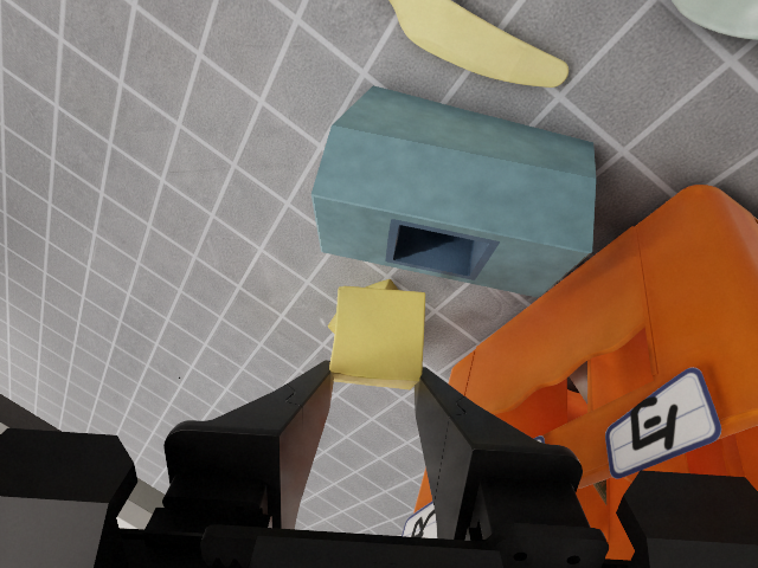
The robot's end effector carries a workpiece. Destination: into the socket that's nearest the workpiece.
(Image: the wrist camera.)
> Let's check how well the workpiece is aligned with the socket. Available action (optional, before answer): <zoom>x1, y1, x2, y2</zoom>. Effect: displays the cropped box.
<zoom>230, 130, 590, 490</zoom>
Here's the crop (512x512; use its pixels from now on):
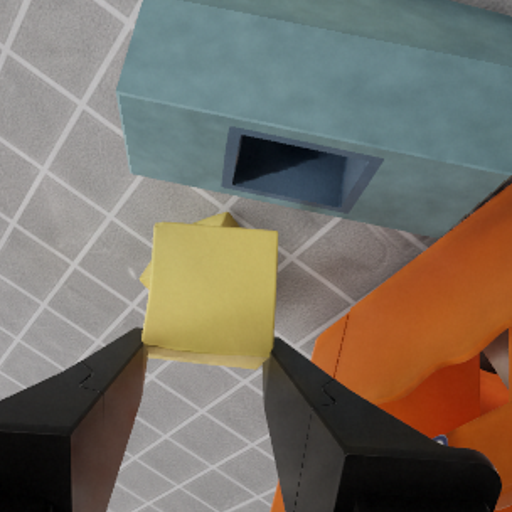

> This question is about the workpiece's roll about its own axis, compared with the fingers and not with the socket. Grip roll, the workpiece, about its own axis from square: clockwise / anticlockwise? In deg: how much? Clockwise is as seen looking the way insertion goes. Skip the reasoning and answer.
Clockwise, 2°

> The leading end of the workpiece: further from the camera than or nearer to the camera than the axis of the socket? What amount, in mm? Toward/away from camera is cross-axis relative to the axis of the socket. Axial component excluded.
Further, 8 mm

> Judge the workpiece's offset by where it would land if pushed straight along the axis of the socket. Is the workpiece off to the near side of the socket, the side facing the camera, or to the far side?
far

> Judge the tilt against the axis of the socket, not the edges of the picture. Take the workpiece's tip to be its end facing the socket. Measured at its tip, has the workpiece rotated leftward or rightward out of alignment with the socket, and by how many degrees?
Leftward, 8°

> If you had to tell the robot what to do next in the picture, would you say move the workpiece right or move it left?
I'd say move it right.

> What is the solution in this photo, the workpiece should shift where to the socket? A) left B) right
B

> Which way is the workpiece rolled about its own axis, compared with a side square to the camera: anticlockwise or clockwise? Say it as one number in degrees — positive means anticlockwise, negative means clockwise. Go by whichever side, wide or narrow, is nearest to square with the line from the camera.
-3

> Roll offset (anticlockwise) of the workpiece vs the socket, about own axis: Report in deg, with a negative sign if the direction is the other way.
-2

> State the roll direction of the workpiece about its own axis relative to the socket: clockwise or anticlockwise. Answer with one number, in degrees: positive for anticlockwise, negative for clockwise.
-2
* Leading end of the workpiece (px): [212, 243]
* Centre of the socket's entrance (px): [294, 174]
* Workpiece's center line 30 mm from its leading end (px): [206, 343]
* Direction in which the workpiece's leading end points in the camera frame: [0.06, -0.94, 0.35]
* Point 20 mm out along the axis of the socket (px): [283, 235]
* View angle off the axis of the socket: 65°

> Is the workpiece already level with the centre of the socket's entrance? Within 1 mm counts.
No
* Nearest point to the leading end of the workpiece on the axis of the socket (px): [281, 248]
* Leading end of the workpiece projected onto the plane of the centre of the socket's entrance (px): [228, 172]
